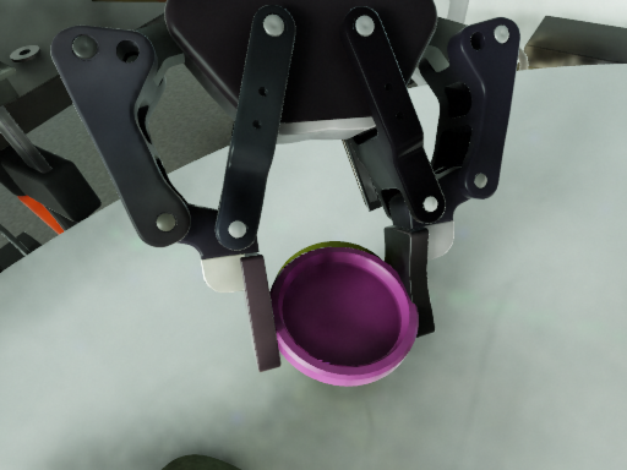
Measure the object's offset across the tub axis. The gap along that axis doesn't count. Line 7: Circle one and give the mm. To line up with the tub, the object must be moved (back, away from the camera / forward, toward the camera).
Back, away from the camera, 12 mm

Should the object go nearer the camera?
No

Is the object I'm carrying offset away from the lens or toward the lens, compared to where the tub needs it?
It's offset toward the lens.

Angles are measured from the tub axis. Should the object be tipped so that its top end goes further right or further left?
left

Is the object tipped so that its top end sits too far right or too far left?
right

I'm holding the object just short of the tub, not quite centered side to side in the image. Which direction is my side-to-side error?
Rightward.

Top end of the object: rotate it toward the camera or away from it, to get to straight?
Toward

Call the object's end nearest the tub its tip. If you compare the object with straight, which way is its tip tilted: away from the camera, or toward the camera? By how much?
Toward the camera, 2 degrees

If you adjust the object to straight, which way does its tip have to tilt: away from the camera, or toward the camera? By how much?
Away from the camera, 2 degrees
